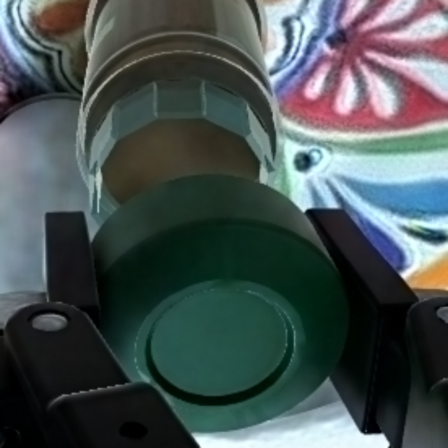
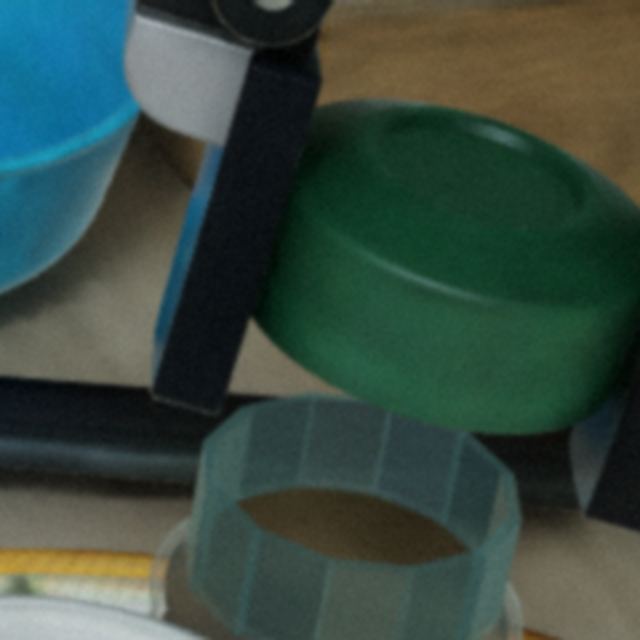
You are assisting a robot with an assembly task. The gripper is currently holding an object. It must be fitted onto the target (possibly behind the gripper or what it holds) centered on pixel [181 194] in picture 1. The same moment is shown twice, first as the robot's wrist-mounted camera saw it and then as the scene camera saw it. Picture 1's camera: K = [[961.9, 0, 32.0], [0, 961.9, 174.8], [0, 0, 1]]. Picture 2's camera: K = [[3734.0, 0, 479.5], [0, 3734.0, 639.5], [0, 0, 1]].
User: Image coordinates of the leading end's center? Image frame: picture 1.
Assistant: [201, 278]

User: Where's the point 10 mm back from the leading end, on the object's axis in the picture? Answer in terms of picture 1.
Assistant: [210, 314]

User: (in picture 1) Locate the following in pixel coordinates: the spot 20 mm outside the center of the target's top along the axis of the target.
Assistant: [184, 257]

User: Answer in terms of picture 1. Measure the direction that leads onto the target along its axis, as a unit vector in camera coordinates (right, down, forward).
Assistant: [0.11, -0.51, 0.85]

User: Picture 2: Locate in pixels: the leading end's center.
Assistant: [427, 327]

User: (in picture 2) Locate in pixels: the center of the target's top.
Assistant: [363, 479]

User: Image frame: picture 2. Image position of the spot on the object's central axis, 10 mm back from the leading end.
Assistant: [455, 243]

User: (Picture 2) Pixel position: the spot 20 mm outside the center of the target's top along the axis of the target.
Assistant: [396, 318]

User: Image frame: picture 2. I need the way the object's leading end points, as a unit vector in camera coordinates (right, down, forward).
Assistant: [-0.29, 0.80, 0.52]

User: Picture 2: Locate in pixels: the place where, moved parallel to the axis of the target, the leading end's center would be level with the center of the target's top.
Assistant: [391, 499]

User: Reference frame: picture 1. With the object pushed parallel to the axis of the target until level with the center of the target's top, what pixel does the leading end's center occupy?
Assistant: [196, 209]

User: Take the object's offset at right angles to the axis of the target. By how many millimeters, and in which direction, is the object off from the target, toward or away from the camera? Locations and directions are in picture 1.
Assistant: 3.4 mm away from the camera

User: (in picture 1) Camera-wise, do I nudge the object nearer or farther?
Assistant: nearer

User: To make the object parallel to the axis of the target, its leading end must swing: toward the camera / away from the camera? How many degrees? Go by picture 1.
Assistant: 1° toward

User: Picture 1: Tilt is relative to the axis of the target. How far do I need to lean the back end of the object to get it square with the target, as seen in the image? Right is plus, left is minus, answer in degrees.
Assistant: -6°

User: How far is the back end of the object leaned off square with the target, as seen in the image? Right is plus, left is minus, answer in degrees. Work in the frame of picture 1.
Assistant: 6°

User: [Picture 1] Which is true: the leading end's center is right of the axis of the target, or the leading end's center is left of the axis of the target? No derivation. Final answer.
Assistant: Right

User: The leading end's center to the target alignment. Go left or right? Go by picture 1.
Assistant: Left

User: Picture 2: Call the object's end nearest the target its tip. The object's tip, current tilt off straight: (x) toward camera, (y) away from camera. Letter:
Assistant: x

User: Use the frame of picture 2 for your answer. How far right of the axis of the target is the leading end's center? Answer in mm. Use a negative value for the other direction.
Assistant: 3.3

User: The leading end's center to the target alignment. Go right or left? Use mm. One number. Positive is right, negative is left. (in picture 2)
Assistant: -3.3
